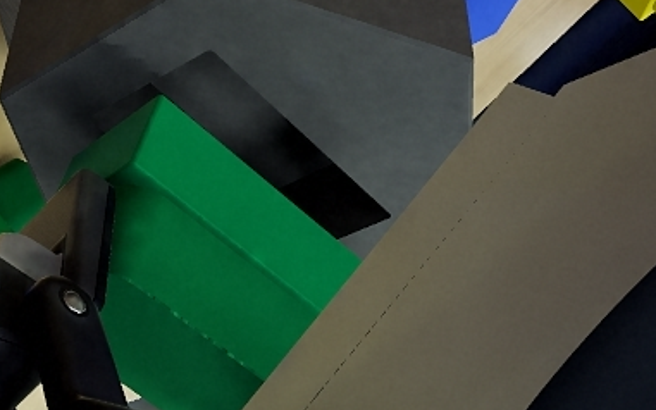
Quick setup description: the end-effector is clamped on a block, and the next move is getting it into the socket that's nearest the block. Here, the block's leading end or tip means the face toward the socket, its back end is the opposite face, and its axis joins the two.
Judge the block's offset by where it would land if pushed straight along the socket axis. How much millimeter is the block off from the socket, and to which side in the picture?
3.7 mm to the left

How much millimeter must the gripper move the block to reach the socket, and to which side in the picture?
3.7 mm to the right

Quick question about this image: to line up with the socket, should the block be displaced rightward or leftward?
It should be displaced rightward.

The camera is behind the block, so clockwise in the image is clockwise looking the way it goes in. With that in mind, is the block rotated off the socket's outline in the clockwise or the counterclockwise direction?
It's rotated off in the counterclockwise direction.

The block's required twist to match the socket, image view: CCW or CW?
CW

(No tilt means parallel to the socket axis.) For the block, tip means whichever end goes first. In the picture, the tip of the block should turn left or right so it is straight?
left

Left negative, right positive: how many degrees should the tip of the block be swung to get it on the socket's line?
-12°

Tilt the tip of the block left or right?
Left

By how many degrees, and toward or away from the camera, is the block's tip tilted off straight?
4 degrees, away from the camera.
